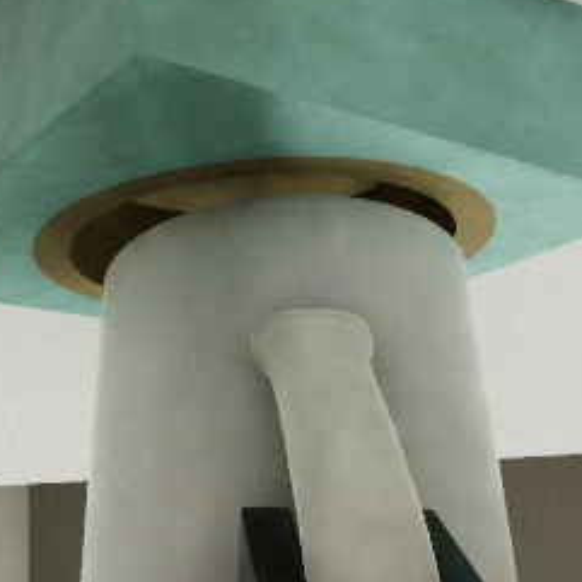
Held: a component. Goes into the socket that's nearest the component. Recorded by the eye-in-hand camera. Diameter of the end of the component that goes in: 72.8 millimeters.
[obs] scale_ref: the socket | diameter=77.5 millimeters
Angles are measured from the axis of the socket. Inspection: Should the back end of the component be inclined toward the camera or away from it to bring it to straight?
The back end should be inclined 8.1° away from the camera.

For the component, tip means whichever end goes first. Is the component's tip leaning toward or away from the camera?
It's leaning away from the camera.

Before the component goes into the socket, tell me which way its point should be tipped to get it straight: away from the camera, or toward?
Toward

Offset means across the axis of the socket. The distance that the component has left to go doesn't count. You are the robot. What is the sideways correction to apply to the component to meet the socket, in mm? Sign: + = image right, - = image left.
-4.0 mm

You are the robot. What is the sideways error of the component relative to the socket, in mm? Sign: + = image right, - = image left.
+4.0 mm

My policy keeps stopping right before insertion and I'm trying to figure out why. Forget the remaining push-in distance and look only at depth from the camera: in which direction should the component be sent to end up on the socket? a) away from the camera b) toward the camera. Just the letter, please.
a

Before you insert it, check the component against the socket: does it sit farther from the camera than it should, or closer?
Closer
